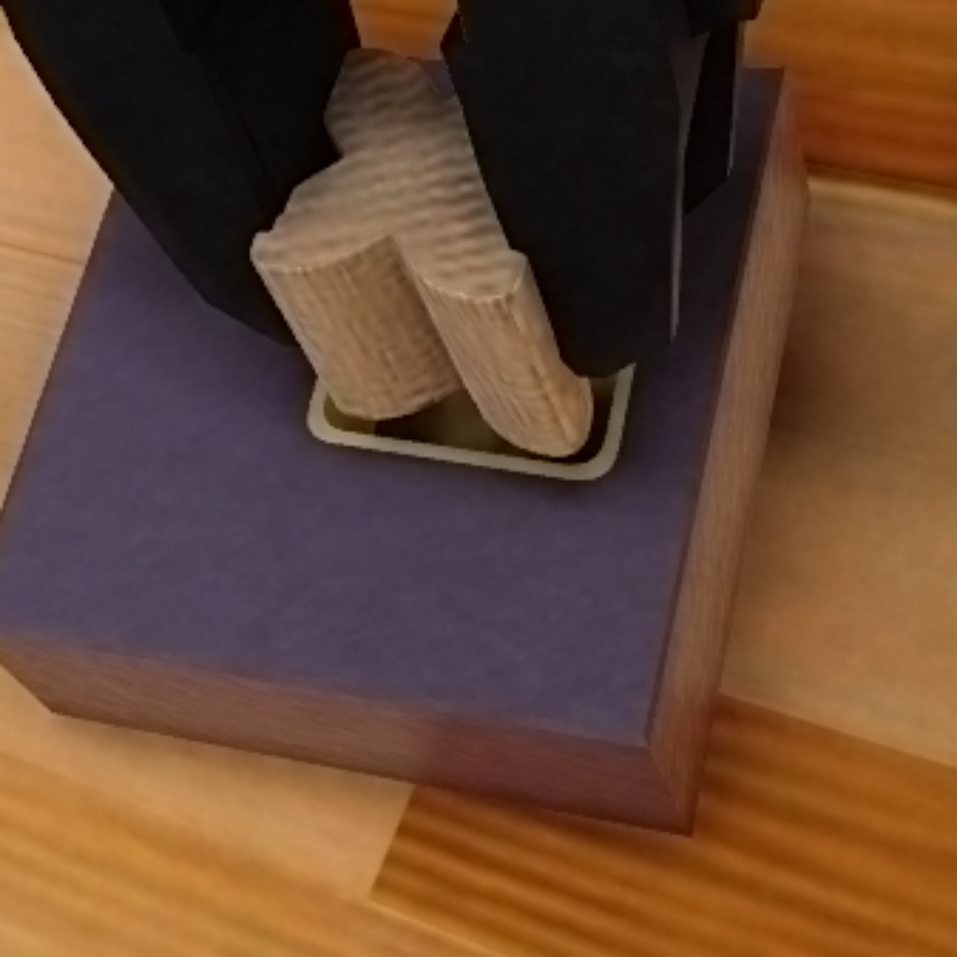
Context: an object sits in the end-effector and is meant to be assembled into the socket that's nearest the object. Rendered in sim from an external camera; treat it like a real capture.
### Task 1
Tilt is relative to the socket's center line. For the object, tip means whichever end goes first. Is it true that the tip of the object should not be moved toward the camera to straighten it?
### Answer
Yes

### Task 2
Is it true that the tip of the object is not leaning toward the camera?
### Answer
No

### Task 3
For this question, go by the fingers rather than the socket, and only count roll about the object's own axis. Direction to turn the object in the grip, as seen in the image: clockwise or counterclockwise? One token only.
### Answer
counterclockwise

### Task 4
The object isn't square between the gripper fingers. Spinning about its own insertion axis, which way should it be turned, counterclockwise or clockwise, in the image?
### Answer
counterclockwise

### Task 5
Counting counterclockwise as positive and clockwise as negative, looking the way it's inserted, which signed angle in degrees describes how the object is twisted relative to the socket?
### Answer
-5°

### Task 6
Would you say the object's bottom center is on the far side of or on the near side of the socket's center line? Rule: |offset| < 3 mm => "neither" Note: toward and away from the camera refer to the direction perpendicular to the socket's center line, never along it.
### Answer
Near side

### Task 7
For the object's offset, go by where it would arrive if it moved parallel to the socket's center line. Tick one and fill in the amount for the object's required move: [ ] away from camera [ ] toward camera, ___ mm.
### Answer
Away from camera, 6 mm

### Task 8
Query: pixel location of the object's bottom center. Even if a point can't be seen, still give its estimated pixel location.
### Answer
(491, 324)

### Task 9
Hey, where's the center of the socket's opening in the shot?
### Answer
(485, 321)

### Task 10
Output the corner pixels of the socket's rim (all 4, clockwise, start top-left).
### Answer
(384, 191), (656, 206), (598, 467), (314, 435)

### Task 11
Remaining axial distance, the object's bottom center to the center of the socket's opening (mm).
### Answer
8 mm

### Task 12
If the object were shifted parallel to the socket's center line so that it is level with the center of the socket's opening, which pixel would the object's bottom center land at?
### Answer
(510, 366)
